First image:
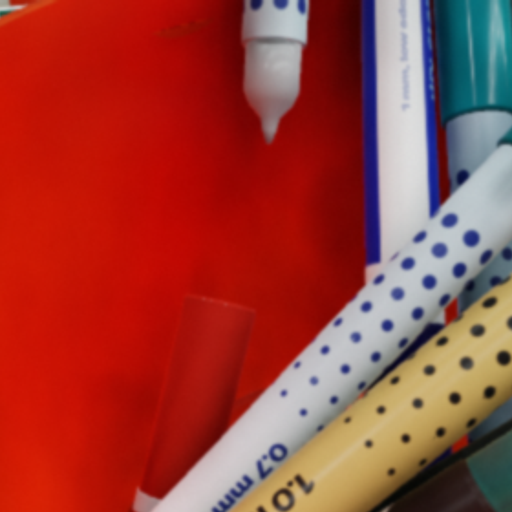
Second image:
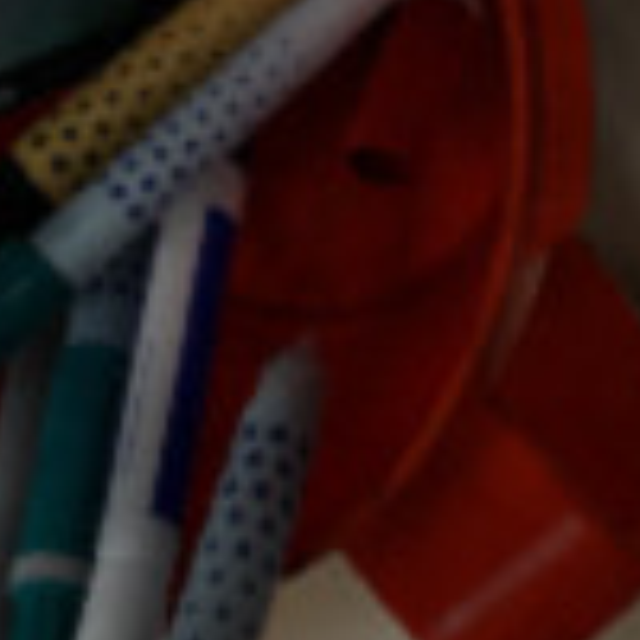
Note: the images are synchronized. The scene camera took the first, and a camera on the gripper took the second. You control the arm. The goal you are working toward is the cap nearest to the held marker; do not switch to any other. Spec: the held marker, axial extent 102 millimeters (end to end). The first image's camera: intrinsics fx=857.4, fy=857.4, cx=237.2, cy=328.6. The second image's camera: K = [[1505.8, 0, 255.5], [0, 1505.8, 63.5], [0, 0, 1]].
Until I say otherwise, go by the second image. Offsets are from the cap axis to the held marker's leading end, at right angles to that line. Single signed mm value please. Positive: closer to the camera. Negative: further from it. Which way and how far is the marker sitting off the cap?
-2.5

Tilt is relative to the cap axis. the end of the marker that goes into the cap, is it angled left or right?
left

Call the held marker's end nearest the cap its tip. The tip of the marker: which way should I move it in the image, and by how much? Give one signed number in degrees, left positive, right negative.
-4°

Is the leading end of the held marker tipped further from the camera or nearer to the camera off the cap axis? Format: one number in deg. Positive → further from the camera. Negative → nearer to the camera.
+12

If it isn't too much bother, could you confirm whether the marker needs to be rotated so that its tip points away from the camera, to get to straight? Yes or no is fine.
No
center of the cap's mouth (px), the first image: (219, 302)
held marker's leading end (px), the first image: (268, 143)
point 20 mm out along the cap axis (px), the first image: (249, 176)
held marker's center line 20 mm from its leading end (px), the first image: (275, 12)
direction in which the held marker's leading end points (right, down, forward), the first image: [-0.05, 1.00, 0.08]
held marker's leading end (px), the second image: (311, 331)
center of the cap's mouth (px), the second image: (378, 168)
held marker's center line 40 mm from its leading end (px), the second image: (226, 599)
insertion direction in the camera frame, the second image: [0.36, -0.74, 0.56]
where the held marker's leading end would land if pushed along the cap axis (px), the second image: (374, 177)
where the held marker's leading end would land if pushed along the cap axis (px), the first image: (230, 305)

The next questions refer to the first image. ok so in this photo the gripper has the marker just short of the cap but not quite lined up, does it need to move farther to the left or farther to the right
farther to the left

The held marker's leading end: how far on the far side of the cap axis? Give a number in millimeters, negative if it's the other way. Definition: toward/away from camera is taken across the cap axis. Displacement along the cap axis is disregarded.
+1.8
